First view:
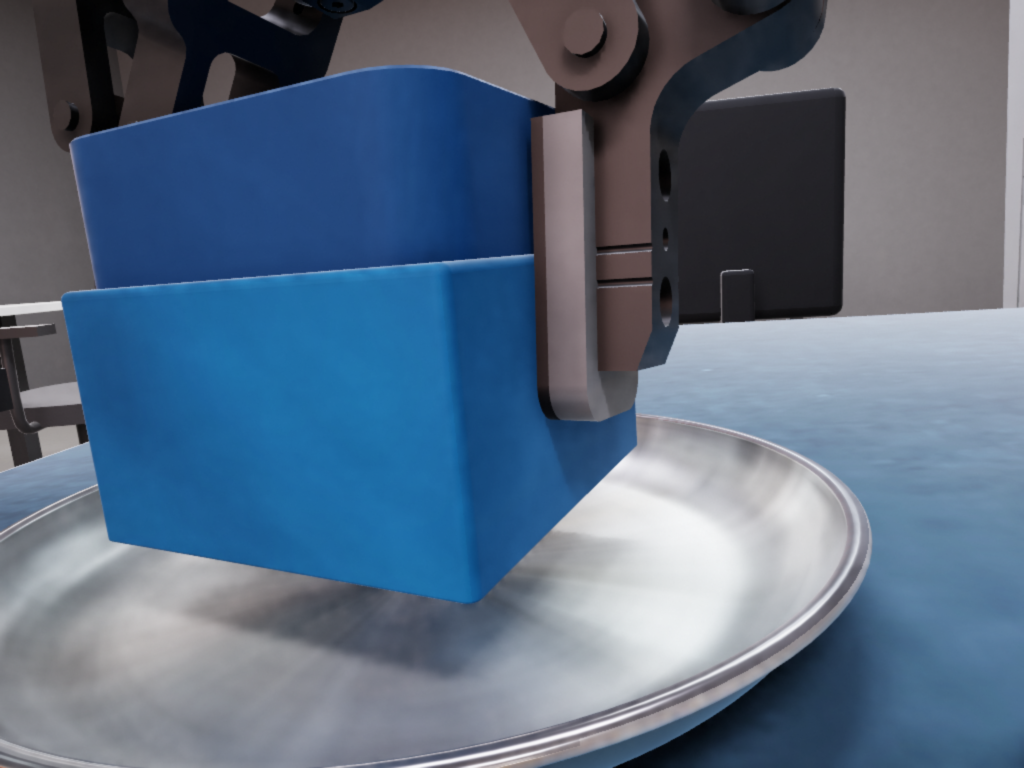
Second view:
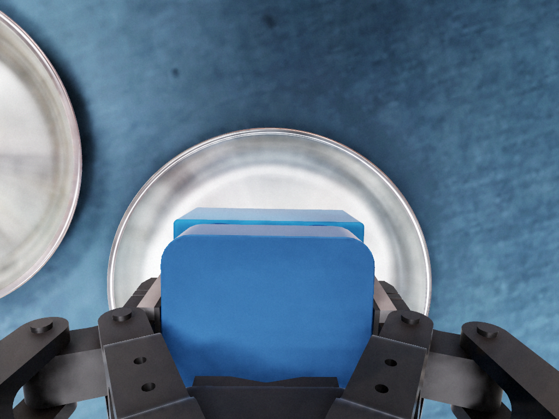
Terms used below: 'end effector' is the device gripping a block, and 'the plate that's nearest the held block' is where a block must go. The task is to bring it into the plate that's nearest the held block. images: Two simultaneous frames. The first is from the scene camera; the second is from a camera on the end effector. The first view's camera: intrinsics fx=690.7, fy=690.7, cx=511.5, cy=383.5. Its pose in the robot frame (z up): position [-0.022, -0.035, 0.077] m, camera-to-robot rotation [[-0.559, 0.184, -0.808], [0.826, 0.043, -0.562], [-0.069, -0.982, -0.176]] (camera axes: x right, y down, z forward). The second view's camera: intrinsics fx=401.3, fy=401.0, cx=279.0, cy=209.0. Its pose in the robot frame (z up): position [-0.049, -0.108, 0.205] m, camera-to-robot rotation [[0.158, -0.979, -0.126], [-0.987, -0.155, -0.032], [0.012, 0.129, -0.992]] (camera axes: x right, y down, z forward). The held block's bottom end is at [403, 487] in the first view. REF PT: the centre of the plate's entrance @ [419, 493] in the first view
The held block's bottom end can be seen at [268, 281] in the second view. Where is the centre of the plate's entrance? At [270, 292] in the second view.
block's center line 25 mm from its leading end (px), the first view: [385, 337]
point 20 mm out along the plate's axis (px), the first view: [408, 380]
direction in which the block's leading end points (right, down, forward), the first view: [0.08, 0.98, 0.18]
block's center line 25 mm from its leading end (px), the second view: [268, 302]
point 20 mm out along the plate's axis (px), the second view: [270, 310]
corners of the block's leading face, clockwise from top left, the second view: [194, 207], [345, 209], [339, 352], [194, 351]
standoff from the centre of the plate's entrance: 3.2 mm
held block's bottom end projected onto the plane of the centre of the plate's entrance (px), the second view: [268, 279]
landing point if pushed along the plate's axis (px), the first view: [404, 505]

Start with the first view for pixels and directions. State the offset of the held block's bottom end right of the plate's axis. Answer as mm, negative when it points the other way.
-2.6

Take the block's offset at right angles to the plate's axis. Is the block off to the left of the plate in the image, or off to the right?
It's off to the left.

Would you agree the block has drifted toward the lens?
Yes

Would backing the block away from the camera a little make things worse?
No

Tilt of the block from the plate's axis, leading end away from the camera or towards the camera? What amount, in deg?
0.4° away
